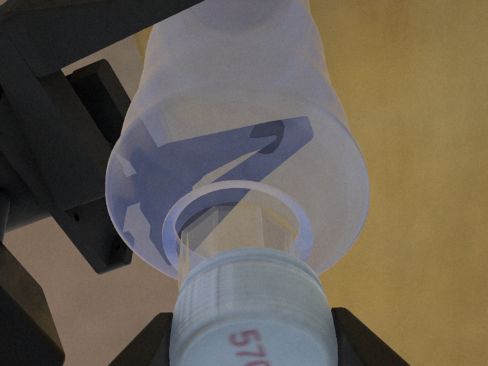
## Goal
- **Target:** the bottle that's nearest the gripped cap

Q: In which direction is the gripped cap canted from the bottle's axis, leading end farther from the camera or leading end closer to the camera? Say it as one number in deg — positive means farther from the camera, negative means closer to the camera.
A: 4

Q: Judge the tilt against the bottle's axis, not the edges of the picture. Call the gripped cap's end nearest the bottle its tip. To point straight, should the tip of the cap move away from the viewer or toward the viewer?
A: toward

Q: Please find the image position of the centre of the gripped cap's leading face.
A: (251, 302)

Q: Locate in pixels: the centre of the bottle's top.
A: (237, 293)

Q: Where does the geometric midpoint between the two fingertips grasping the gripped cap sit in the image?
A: (252, 333)

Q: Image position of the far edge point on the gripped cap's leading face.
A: (252, 352)

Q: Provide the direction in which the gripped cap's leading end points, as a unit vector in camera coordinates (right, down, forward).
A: [-0.02, -0.54, 0.84]

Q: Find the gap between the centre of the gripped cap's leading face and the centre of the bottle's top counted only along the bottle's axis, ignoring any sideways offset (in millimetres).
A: 1.9

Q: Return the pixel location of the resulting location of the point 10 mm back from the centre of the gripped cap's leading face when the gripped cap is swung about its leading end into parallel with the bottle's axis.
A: (252, 339)

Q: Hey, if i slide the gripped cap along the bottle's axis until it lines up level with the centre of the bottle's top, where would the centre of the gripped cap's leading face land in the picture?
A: (250, 295)

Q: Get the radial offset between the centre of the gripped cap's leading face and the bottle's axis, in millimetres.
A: 3.0
